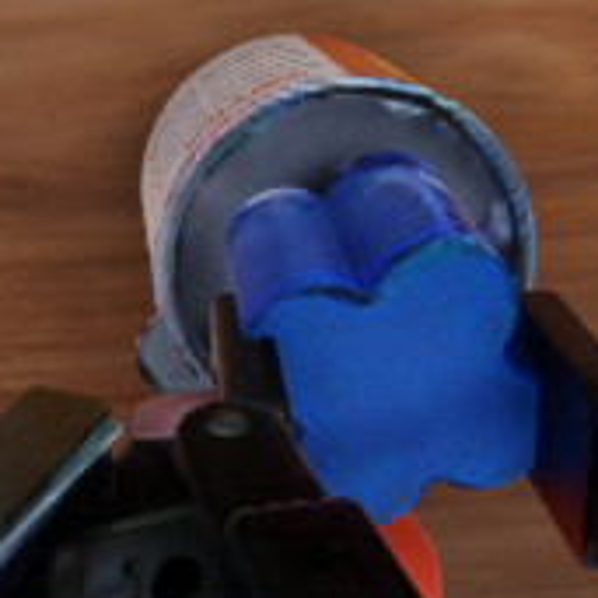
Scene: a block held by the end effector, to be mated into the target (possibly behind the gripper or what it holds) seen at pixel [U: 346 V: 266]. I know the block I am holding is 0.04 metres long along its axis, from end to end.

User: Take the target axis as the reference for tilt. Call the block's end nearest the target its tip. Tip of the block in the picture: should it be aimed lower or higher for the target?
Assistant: lower
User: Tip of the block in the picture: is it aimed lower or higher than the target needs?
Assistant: higher
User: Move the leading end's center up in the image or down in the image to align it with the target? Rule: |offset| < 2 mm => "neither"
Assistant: neither
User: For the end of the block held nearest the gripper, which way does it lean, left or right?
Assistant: left
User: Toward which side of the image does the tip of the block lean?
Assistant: Right
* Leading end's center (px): (351, 272)
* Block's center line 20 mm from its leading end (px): (373, 324)
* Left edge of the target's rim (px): (173, 268)
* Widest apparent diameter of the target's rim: 345 px
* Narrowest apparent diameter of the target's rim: 321 px
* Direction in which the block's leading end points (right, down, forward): [0.02, -0.27, 0.96]
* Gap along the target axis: 4 mm
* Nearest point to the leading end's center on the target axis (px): (352, 274)
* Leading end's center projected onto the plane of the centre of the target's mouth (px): (346, 264)
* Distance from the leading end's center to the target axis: 0 mm
